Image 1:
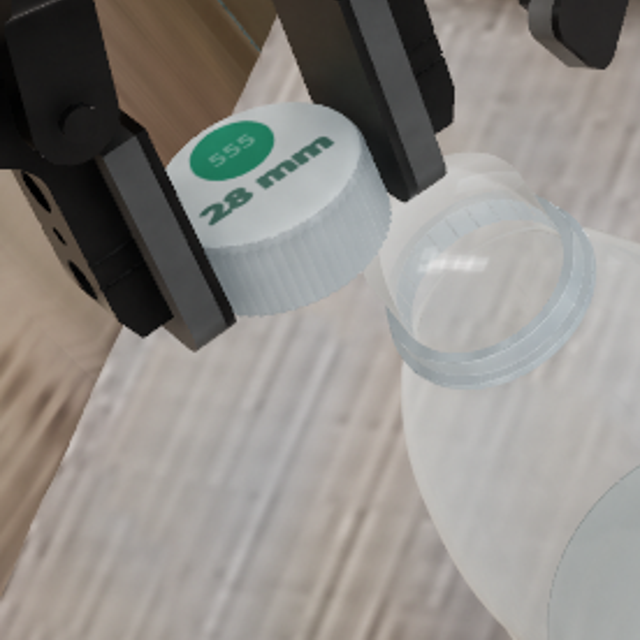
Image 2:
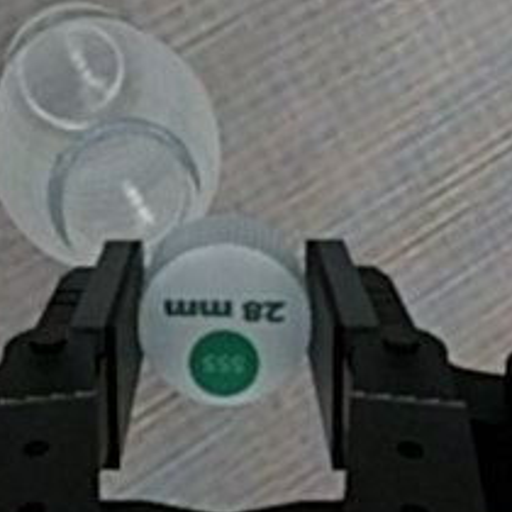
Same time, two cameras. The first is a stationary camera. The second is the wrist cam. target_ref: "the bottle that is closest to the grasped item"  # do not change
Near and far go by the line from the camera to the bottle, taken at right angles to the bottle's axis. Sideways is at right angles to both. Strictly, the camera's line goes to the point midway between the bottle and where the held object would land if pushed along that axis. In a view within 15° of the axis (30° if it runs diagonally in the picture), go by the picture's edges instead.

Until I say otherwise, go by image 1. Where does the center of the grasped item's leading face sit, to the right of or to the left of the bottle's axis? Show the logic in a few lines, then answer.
Leading end at [287, 239], bottle at [443, 227]
Gap along the axis ≈ 5.7 mm
Pushed straight on, it lands at [305, 261]
Its miss has a component of 129.7 px to the left
Scale that way ≈ 7.12 px/mm
Offset = 129.7 / 7.12 = 18.2 mm
Answer: Left
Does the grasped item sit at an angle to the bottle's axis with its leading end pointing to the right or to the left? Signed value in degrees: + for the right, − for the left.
-12
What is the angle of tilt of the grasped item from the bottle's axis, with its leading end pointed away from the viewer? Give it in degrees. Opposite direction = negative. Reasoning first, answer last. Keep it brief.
Leading end at [287, 239]
10 mm back along its center line: [264, 187]
If it were straight, that would be at [253, 199]
The difference has a component of 4.7 px away from the viewer
At about 5.01 px/mm, that's 4.7 / 5.01 = 0.9 mm
Its rear end leans asin(0.9 / 10) = 5° that way, so its leading end points toward the viewer
Answer: -5
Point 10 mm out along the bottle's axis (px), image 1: [413, 187]
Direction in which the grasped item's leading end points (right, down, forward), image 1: [0.24, 0.73, 0.64]
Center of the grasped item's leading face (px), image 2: [224, 292]
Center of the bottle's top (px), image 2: [134, 215]
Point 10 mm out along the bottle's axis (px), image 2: [141, 230]
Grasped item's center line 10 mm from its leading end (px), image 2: [224, 316]
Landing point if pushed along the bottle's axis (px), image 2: [217, 282]
